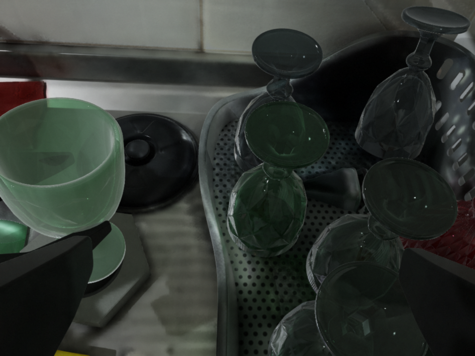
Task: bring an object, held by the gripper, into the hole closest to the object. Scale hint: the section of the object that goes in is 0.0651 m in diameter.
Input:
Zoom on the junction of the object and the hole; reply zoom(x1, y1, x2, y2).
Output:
zoom(0, 90, 250, 340)
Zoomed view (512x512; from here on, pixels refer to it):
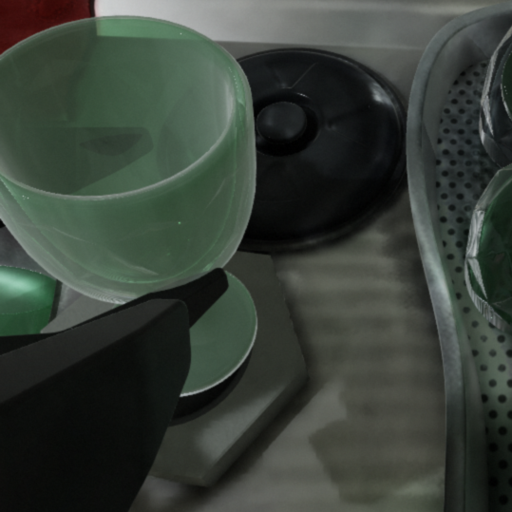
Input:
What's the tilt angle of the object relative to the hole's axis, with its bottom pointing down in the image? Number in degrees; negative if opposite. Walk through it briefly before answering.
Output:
Bottom at x=183, y=329
50 mm back along its center line: x=165, y=273
If it were straight, that would be at x=151, y=281
The difference has a component of 8.8 px up in the image
At about 2.27 px/mm, that's 8.8 / 2.27 = 3.9 mm
Its top leans asin(3.9 / 50) = 4° that way, so its bottom points down in the image
So: 4
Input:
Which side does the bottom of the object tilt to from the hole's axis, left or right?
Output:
Left
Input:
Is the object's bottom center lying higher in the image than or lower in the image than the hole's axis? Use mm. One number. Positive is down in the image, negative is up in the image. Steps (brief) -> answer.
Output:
Bottom at x=183, y=329, hole at x=172, y=348
Gap along the axis ≈ 13.7 mm
Pushed straight in, it lands at x=191, y=340
Its miss has a component of 8.1 px up in the image
Scale that way ≈ 2.05 px/mm
Offset = 8.1 / 2.05 = 4.0 mm
So: -4.0
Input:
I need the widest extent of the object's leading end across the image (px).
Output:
154 px
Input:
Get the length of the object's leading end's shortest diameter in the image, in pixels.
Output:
123 px
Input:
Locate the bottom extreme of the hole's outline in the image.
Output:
x=154, y=421
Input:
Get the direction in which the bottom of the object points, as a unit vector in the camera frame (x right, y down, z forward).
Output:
[-0.15, 0.61, 0.78]
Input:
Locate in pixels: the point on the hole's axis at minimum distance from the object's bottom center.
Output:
x=163, y=337
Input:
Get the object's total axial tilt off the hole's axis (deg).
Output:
7°
